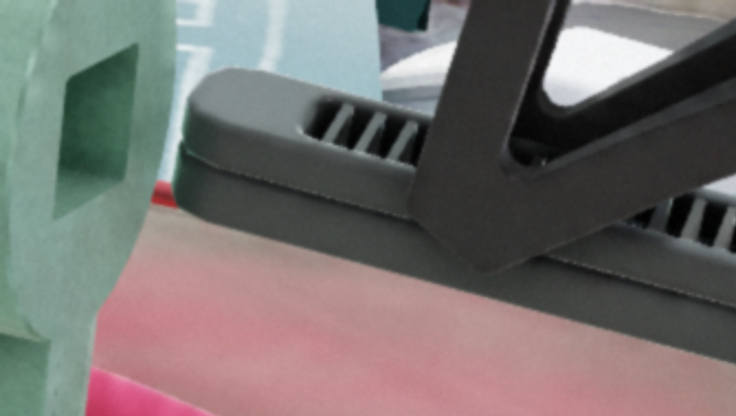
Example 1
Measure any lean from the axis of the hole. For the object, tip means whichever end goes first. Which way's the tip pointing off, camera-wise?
Toward the camera.

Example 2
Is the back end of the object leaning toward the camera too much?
No

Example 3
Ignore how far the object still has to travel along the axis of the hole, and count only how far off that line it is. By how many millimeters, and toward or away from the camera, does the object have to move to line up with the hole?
8 mm toward the camera.

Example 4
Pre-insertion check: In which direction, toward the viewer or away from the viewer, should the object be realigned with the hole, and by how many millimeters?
Toward the viewer, 8 mm

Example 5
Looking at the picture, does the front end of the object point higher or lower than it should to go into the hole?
higher

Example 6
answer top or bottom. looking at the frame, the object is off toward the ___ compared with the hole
top

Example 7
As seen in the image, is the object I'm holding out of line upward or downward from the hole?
upward
